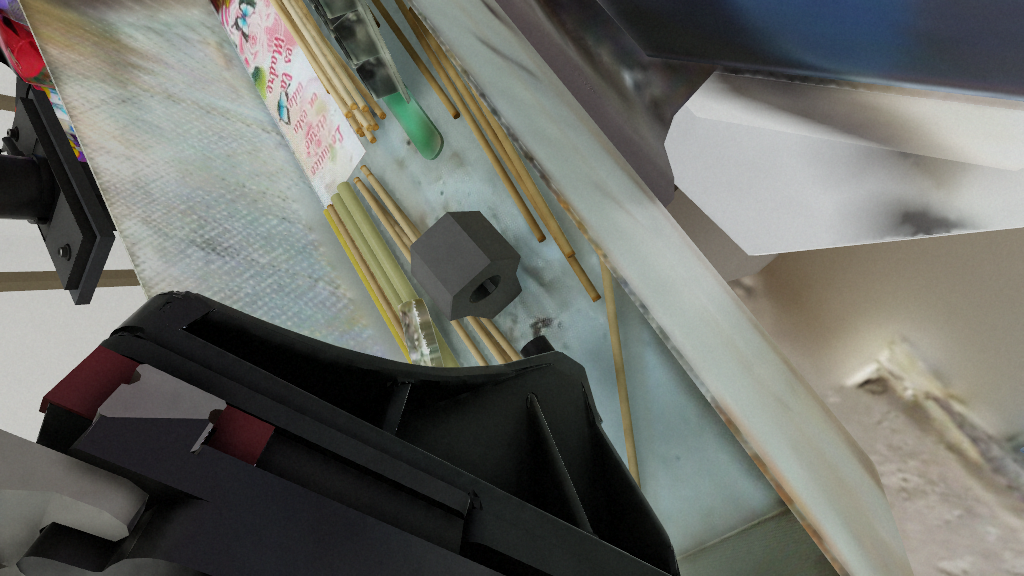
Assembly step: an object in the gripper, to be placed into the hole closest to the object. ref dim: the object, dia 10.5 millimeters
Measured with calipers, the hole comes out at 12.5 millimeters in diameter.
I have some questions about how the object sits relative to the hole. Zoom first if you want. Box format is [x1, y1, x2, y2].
[460, 260, 610, 410]
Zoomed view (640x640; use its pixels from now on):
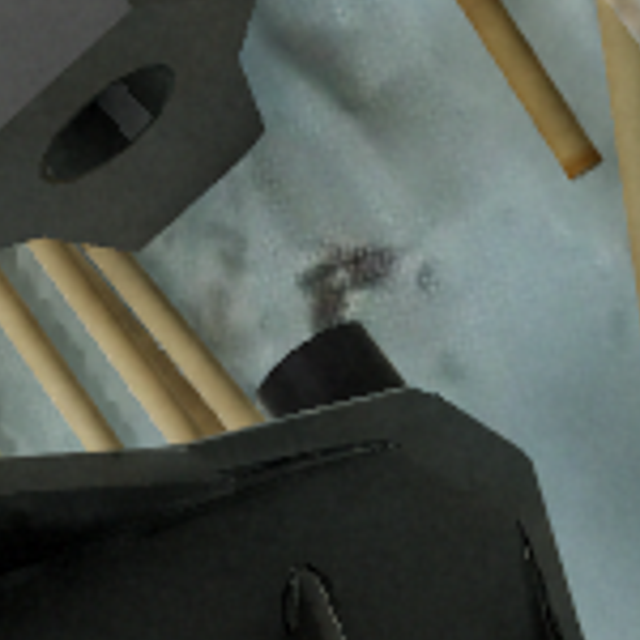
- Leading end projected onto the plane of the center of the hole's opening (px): [120, 141]
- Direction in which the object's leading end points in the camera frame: [-0.54, -0.72, 0.44]
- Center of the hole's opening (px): [108, 125]
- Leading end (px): [310, 364]
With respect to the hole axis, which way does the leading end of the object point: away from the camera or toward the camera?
Away
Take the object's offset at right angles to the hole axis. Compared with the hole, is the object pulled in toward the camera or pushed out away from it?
Pushed out
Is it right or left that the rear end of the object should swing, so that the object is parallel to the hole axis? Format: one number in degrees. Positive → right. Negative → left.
+4
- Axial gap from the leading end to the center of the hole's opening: 24.7 mm
